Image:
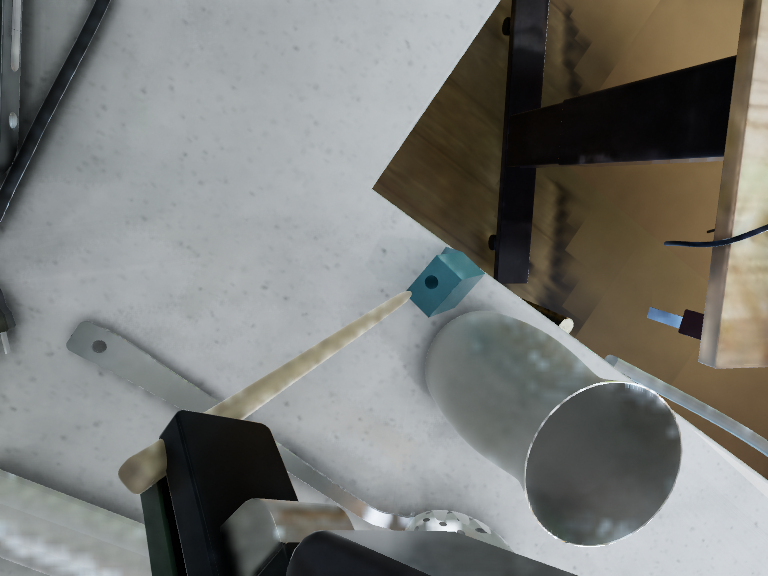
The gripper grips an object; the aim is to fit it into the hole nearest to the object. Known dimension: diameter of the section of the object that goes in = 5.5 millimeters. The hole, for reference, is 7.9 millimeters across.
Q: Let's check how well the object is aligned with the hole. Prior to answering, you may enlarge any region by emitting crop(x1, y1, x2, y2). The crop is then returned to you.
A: crop(360, 220, 460, 320)
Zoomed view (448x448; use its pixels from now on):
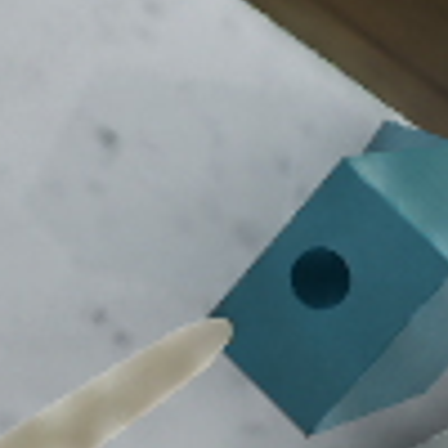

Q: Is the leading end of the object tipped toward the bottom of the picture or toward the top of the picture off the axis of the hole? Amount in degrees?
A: up, 5.0°

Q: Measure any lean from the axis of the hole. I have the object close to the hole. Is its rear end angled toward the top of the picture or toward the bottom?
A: Bottom

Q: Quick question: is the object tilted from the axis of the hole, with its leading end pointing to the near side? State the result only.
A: no
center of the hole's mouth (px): [320, 278]
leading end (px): [222, 328]
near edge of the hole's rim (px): [349, 271]
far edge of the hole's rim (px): [291, 285]
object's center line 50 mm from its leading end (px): [105, 406]
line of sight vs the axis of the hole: 21.1°
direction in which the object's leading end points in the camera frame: [0.27, -0.14, 0.95]
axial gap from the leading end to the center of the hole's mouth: 34 mm
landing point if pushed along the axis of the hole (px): [326, 302]
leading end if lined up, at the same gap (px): [215, 302]
